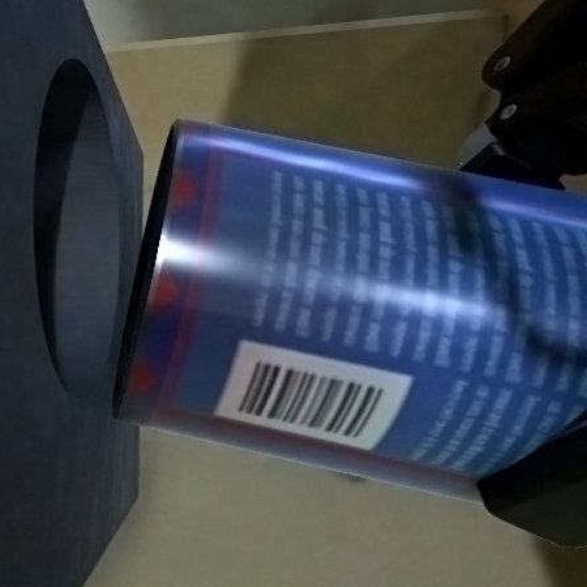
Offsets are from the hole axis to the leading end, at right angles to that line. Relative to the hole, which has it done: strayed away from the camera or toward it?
away

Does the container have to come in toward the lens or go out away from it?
in

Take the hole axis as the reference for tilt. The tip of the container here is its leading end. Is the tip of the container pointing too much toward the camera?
Yes

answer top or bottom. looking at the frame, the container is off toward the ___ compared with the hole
bottom

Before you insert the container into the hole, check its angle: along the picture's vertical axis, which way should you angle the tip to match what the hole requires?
Down
